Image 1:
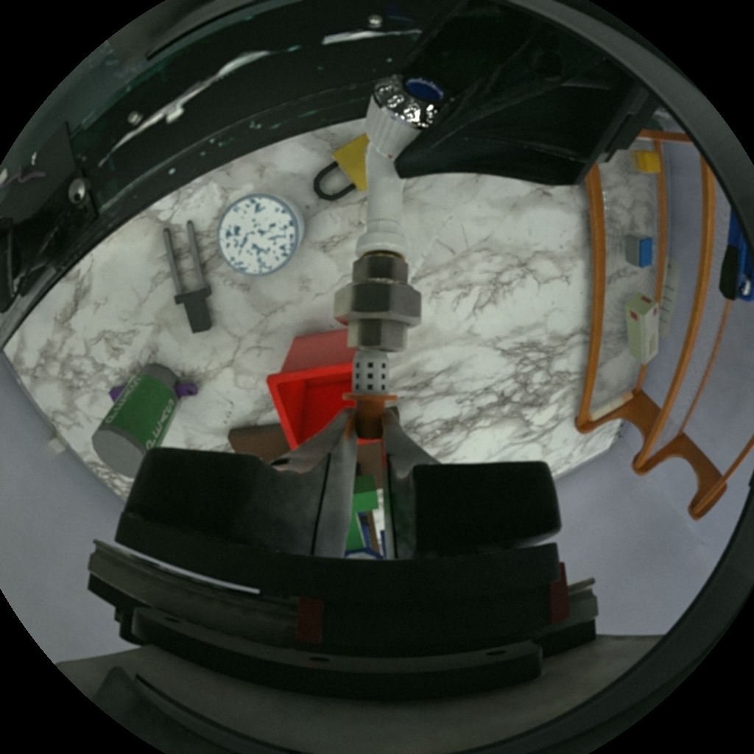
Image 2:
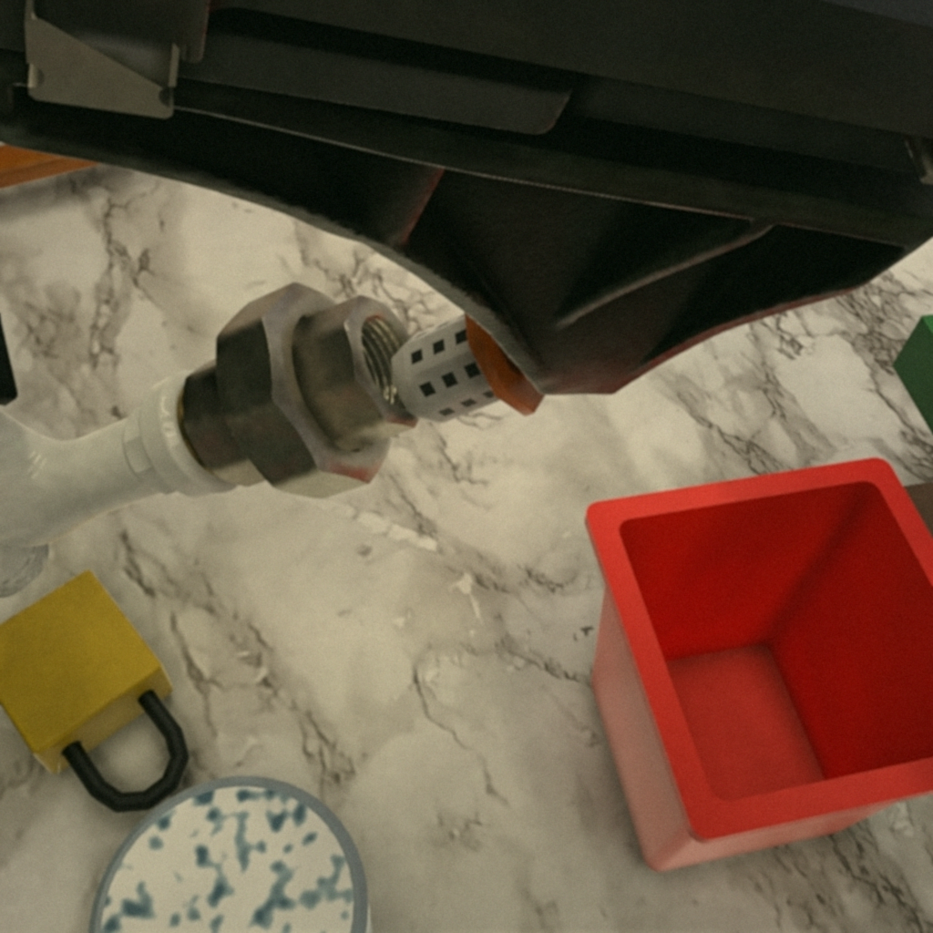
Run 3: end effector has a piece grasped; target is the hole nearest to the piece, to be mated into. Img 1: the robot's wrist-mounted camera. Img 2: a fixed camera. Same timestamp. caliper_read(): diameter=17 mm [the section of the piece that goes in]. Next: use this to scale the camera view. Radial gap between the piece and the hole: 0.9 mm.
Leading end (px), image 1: (371, 352)
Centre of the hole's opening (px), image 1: (377, 350)
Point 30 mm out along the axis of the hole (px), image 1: (374, 414)
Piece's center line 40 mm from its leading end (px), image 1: (369, 434)
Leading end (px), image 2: (413, 385)
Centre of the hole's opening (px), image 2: (391, 360)
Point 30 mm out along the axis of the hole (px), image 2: (530, 307)
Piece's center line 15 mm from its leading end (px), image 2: (476, 358)
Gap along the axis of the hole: 0.4 mm
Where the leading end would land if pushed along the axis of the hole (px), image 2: (411, 386)
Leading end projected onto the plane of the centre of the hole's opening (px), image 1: (371, 351)
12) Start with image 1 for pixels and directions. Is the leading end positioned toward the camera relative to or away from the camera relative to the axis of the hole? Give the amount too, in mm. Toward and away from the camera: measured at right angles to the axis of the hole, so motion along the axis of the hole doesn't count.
Away, 6.6 mm
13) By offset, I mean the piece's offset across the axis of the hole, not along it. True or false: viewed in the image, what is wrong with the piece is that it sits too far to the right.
False
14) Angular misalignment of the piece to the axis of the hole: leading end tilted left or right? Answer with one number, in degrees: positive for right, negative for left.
-1
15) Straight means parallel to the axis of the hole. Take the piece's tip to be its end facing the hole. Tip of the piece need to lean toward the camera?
Yes
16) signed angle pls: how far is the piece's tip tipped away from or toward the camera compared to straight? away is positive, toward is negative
+3°
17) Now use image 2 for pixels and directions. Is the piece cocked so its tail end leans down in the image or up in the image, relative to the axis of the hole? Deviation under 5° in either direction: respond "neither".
neither
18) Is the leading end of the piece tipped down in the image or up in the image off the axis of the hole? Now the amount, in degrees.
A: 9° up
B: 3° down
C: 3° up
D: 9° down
B
